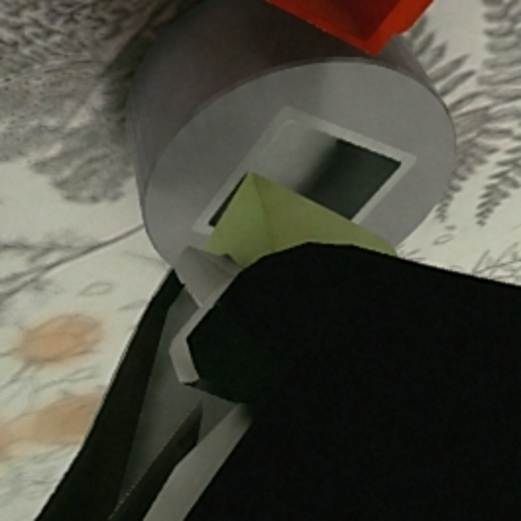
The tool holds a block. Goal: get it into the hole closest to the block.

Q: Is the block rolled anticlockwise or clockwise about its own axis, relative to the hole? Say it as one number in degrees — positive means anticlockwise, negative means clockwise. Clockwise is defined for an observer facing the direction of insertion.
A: -1
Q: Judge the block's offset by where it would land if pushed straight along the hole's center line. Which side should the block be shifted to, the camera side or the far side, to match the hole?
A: The far side, 9 mm.
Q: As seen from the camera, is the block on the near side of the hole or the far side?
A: near
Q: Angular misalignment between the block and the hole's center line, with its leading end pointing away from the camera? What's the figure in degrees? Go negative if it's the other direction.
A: +23
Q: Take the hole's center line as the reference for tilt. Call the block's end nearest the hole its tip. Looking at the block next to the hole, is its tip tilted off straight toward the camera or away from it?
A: Its tip is tilted off away from the camera.
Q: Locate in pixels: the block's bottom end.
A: (279, 272)
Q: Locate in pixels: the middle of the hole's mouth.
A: (305, 193)
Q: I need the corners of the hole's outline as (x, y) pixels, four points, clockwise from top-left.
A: (287, 118), (404, 162), (320, 255), (205, 225)
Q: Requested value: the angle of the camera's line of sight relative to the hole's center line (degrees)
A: 48
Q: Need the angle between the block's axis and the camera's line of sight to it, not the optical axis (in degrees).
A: 30
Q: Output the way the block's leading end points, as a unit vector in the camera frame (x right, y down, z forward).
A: [-0.17, -0.41, 0.90]
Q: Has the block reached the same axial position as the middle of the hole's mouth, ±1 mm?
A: No
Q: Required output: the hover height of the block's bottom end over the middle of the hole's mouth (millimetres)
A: 22
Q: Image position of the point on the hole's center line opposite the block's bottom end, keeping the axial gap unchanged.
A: (341, 288)
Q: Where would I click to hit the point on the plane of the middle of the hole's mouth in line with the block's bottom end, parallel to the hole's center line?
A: (248, 174)
